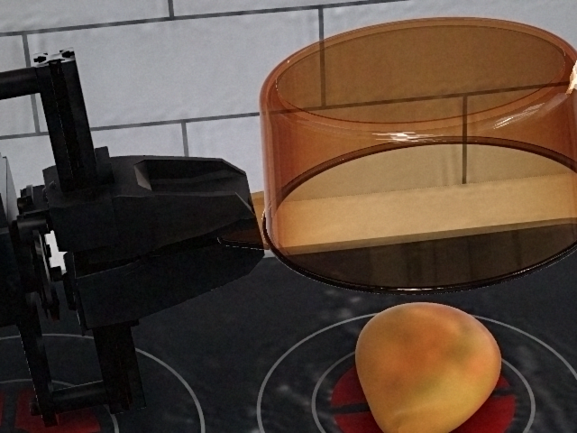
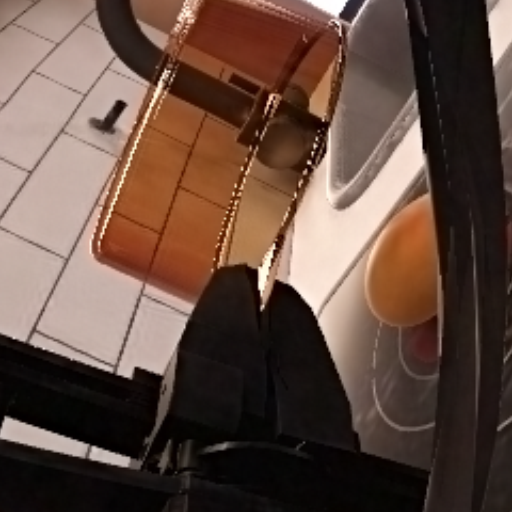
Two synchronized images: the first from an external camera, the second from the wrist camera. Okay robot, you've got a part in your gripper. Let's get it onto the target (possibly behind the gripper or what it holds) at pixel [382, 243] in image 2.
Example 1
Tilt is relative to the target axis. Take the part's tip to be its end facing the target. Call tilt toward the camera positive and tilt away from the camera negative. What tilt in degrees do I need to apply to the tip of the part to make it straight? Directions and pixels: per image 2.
+2°

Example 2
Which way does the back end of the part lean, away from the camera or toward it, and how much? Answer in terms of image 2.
Toward the camera, 2 degrees.

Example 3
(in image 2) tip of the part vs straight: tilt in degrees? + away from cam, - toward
+2°

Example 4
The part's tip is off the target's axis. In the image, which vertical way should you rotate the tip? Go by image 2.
Down

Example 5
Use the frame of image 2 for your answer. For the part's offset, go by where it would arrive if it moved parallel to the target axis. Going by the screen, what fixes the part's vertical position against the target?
Bring it lower

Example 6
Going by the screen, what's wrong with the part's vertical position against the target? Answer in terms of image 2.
It's high
